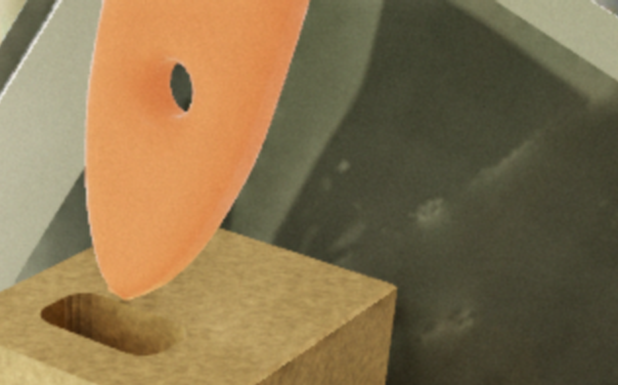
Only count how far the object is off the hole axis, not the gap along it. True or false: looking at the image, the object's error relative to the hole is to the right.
True

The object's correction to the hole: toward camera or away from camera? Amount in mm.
Toward camera, 3.0 mm.

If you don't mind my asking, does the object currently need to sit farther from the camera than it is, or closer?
closer

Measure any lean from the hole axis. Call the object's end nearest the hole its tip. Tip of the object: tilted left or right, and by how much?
Left by 12°

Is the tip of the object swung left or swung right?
It's swung left.

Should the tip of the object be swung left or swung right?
It should be swung right.
